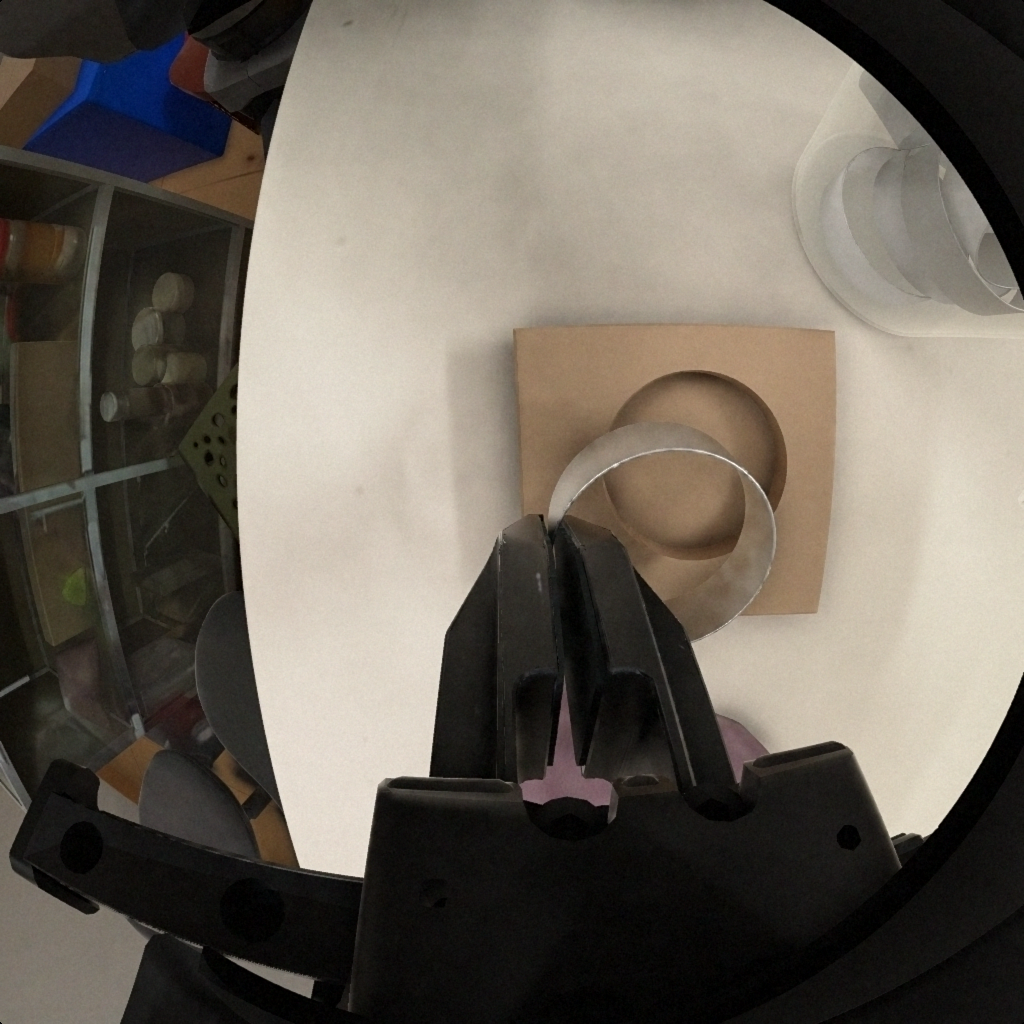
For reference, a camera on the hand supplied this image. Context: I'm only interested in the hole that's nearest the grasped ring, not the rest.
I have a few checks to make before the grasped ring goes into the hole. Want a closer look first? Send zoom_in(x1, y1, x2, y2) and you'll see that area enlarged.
zoom_in(500, 190, 980, 670)
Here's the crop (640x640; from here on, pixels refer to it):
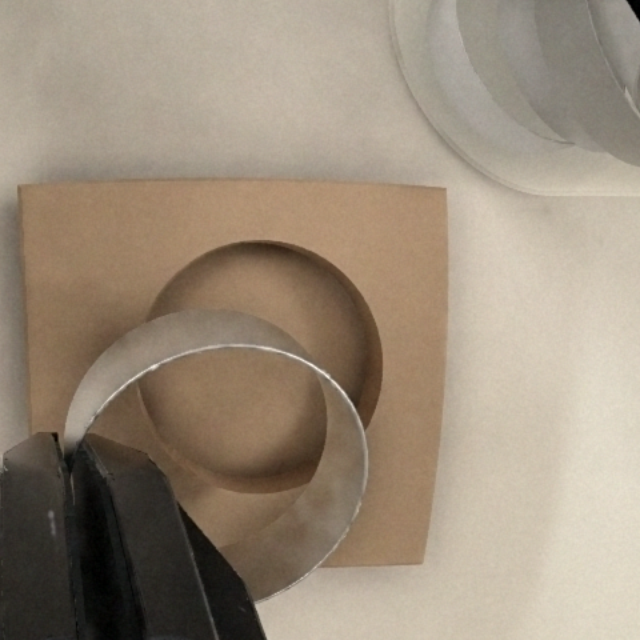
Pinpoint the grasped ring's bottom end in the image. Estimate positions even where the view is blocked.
(201, 442)
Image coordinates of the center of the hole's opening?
(262, 370)
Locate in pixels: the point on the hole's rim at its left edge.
(134, 364)
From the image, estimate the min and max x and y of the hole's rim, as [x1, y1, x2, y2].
[135, 239, 383, 493]
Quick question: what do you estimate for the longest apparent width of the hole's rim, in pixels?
254
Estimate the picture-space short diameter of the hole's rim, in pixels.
246
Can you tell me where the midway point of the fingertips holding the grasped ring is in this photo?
(63, 444)
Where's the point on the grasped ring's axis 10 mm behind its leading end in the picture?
(213, 471)
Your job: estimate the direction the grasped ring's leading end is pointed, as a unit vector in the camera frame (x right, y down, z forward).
[0.06, -0.44, 0.89]
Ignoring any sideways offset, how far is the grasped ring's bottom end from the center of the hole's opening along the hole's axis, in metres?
Unclear from nearly end-on: about 0.009 to 0.023 m. A look from the side would help.
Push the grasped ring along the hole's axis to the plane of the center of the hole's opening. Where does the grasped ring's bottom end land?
(195, 419)
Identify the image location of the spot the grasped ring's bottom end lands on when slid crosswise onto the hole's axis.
(279, 385)
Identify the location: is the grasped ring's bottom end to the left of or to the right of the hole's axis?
left
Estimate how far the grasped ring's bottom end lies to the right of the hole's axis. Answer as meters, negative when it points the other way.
-0.013
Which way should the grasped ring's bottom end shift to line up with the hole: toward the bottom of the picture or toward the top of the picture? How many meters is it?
0.010 m up
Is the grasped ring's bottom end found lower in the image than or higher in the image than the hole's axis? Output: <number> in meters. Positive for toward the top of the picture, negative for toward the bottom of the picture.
-0.010
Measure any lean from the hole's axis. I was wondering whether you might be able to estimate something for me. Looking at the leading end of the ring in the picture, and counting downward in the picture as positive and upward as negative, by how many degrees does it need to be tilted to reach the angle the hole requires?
+13°
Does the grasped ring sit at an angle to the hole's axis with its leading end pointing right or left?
left
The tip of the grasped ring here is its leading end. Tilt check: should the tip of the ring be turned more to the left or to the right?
right
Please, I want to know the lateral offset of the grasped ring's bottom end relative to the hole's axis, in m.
0.016
